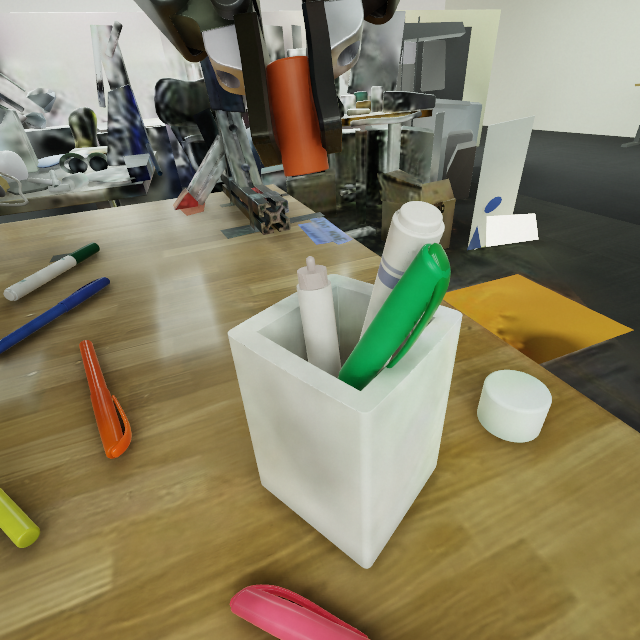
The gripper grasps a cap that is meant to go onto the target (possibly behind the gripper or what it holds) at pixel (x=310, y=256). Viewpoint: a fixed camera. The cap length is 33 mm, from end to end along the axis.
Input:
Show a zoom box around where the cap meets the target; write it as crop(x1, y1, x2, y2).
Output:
crop(180, 60, 410, 290)
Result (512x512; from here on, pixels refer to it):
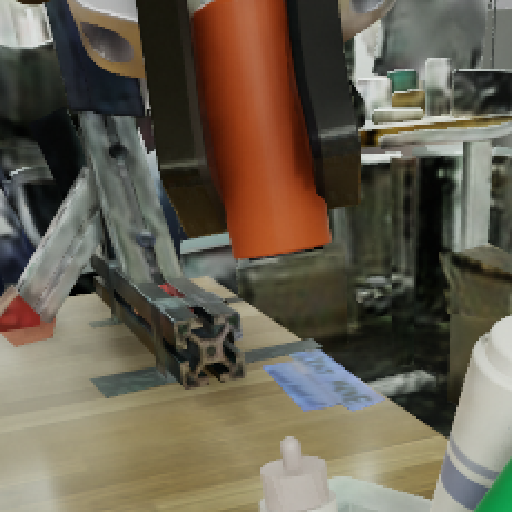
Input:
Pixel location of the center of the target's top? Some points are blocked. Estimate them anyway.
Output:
(289, 438)
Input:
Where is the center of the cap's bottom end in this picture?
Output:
(282, 250)
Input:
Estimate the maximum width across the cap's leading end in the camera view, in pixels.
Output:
99 px
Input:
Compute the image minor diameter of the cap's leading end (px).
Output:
6 px
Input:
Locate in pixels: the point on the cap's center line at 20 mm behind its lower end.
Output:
(259, 107)
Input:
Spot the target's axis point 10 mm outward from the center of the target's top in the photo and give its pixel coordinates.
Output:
(285, 384)
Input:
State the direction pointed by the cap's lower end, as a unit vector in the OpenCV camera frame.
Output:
[0.16, 0.89, 0.43]
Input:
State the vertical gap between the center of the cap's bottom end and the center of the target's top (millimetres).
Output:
31.1 mm
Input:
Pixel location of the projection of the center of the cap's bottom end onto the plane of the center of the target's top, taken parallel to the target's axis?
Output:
(296, 433)
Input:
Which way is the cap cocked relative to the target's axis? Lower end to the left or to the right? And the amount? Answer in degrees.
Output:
right, 5°
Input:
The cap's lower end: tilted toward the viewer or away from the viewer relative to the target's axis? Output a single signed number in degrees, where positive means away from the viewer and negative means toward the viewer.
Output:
-7
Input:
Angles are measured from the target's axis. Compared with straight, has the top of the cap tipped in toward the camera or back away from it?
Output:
It has tipped 7 degrees back away from the camera.
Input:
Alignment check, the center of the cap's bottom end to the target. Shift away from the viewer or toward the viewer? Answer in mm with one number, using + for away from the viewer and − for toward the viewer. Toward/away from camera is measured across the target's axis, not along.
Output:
-2.1
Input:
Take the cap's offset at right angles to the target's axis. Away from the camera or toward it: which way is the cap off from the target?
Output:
away
